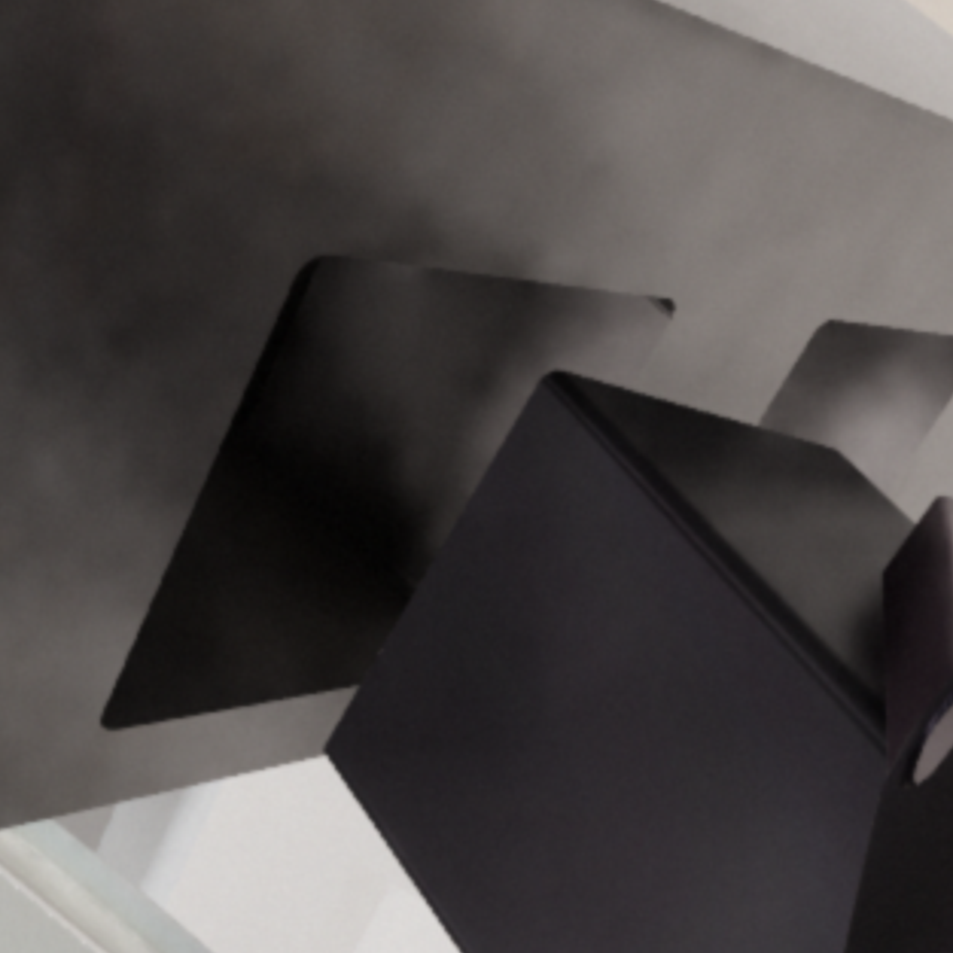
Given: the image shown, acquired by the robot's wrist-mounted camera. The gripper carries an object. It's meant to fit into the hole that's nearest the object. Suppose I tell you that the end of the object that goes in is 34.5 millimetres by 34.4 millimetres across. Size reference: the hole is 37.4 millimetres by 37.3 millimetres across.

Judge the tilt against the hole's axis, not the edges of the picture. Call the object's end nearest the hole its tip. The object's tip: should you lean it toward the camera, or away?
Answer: toward

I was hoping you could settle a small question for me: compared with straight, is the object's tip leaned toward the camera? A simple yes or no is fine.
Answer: No

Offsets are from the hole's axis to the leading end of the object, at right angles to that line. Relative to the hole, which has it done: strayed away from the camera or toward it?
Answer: away

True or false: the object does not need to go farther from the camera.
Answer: True

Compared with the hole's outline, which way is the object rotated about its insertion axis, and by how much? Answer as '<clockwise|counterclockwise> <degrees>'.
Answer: clockwise 4

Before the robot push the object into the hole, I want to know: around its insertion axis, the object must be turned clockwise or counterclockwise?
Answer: Counterclockwise
